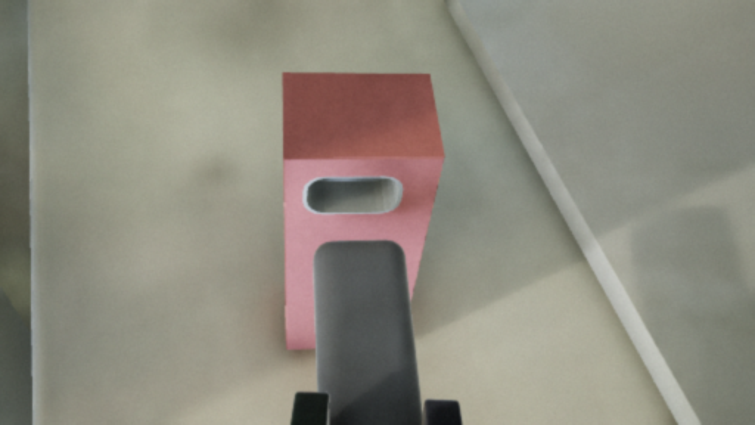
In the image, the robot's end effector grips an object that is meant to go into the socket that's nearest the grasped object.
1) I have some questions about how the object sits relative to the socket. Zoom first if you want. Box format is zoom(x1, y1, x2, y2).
zoom(150, 25, 550, 425)
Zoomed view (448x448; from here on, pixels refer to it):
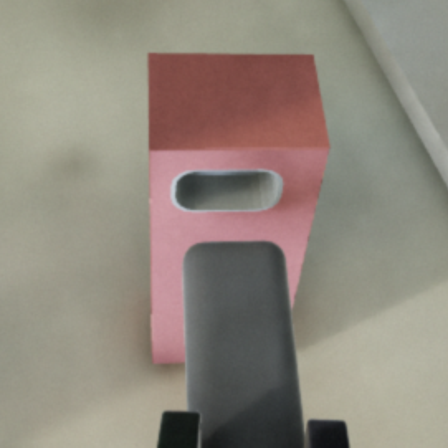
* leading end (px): (232, 248)
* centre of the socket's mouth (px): (227, 191)
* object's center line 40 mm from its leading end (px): (244, 412)
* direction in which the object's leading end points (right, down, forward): [-0.08, -0.84, 0.54]
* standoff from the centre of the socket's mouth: 15 mm
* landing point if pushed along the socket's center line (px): (228, 198)
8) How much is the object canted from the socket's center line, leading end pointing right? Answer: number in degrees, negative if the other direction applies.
0
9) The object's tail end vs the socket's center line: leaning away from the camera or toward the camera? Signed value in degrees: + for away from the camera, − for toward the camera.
4
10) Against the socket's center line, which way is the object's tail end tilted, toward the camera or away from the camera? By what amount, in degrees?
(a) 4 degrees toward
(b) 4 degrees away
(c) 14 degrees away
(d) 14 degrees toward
b
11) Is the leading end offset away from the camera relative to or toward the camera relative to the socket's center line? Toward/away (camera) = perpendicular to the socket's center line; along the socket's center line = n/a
away
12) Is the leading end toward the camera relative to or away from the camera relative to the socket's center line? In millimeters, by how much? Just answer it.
away, 3 mm
